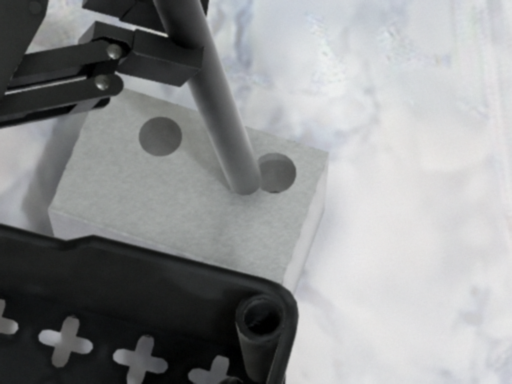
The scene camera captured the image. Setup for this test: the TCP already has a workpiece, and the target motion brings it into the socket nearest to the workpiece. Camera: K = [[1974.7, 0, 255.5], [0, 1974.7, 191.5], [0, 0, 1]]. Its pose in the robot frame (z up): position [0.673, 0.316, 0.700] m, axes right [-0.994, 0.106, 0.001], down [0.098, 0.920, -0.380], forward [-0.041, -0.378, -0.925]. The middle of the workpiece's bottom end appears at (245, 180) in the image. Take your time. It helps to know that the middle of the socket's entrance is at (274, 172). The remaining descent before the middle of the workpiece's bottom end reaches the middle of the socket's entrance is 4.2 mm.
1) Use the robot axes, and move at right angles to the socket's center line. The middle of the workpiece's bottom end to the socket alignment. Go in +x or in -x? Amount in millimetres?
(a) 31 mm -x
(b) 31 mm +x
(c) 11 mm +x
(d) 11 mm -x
d

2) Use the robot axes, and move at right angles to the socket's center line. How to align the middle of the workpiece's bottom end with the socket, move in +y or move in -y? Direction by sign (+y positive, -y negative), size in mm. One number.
-3

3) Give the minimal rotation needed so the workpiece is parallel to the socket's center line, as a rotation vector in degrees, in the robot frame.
[2, -7, 0]

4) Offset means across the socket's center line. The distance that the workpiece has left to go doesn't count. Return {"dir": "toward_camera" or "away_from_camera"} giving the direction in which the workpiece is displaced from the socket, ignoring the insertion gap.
{"dir": "toward_camera"}

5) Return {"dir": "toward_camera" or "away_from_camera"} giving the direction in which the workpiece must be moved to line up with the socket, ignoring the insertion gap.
{"dir": "away_from_camera"}

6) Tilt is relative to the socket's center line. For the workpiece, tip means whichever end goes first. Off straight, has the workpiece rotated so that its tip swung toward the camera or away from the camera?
Away from the camera

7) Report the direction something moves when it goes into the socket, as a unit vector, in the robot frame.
[0.00, 0.00, -1.00]

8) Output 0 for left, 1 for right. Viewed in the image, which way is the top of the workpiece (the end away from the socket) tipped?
0

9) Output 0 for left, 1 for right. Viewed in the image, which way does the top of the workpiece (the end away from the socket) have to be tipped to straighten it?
1

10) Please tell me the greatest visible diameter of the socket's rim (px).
44 px

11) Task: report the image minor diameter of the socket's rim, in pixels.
40 px

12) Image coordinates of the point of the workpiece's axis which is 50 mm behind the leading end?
(225, 129)

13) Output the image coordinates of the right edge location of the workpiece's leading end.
(262, 179)

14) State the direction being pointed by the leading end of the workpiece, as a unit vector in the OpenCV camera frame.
[0.12, 0.33, 0.94]

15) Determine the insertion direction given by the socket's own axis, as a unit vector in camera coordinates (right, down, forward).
[0.00, 0.38, 0.92]

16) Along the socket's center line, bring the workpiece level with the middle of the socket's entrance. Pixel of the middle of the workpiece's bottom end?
(245, 184)
